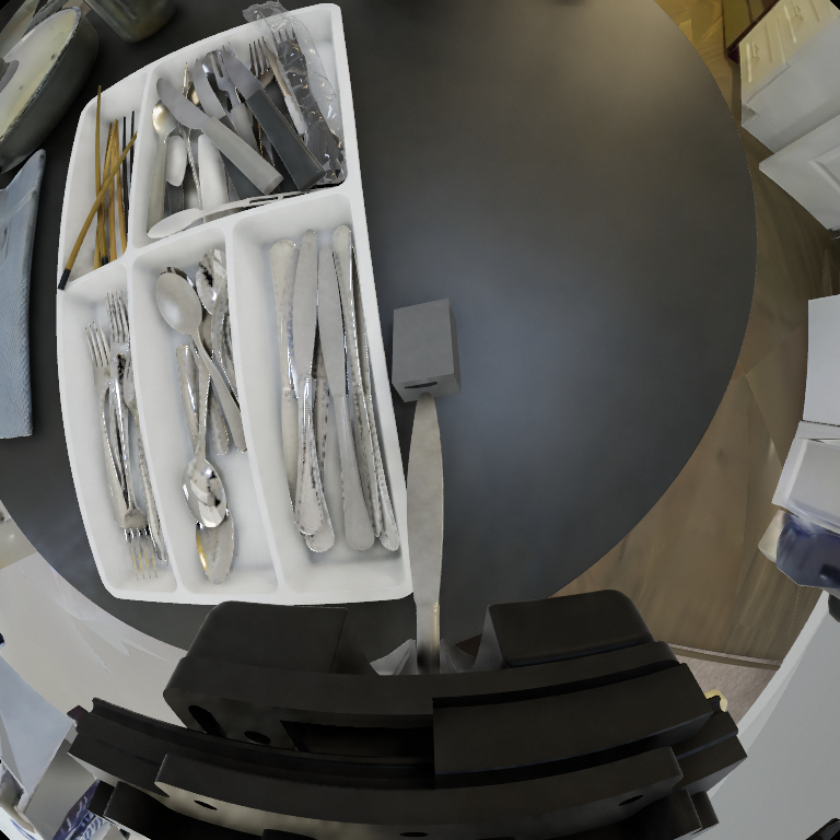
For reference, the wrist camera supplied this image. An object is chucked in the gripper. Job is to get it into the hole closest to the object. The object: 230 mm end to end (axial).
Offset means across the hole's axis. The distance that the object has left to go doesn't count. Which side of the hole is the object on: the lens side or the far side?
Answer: the far side

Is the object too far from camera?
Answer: Yes

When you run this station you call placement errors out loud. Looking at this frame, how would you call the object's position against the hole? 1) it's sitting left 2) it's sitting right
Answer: 2

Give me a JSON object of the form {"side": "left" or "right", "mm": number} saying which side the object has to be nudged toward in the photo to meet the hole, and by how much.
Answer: {"side": "left", "mm": 2.0}

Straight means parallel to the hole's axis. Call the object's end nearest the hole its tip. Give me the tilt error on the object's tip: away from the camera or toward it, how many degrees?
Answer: Away from the camera, 8°
